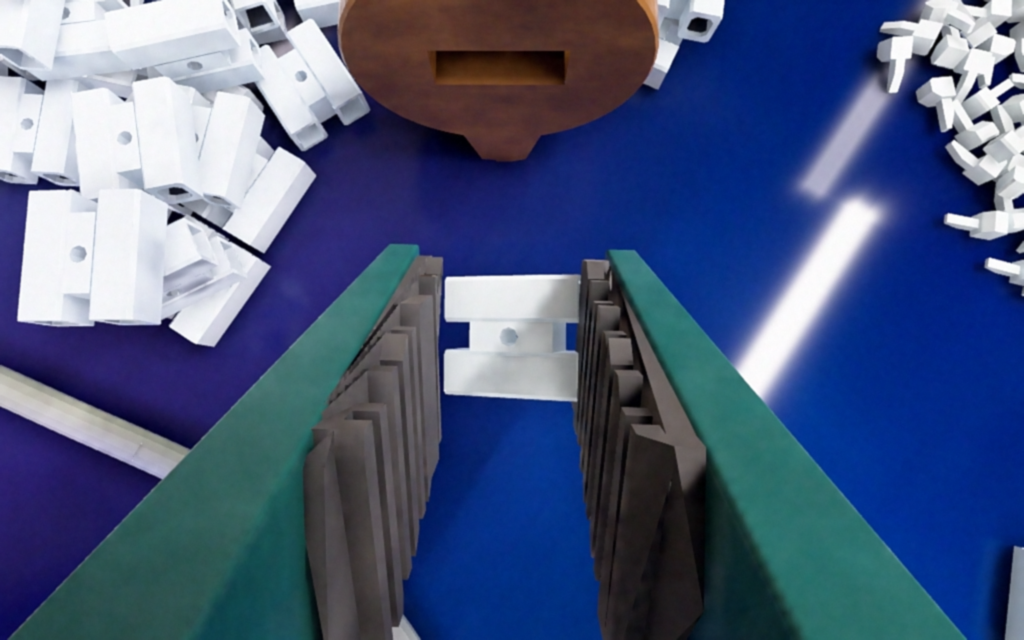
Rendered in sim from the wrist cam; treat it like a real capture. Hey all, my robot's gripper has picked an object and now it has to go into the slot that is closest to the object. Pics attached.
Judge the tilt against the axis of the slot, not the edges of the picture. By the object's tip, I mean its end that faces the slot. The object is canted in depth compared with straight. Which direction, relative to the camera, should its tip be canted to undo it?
Away from the camera
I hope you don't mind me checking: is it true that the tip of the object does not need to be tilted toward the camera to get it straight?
Yes
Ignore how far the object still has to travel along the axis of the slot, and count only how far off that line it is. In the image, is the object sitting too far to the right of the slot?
Yes
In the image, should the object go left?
Yes
